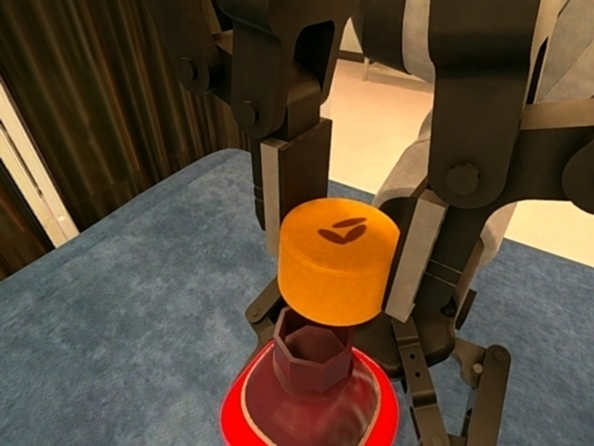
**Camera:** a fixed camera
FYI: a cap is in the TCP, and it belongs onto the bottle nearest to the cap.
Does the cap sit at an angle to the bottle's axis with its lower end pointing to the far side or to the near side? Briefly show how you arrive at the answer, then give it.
If it were straight, the cap would be seen about 41° from end-on
It's seen about 44° from end-on
Its tail end leans 44 - 41 = 3° to the far side, so its lower end points to the near side
Answer: Near side
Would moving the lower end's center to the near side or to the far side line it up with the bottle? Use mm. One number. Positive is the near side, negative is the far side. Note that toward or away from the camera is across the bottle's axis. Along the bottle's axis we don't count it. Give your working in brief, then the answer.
Lower end at (333, 280), bottle at (314, 329)
Gap along the axis ≈ 18.7 mm
Pushed straight on, it lands at (329, 320)
Its miss has a component of 10.1 px to the far side
Scale that way ≈ 2.82 px/mm
Offset = 10.1 / 2.82 = 3.6 mm
Answer: +3.6
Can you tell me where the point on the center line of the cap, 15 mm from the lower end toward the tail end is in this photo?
(340, 238)
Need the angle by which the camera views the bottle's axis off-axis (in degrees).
33°
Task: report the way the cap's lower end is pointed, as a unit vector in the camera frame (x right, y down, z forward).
[-0.05, 0.80, 0.60]
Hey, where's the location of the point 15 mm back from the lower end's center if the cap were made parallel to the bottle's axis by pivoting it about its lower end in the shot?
(337, 240)
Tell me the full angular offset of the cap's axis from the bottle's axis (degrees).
4°
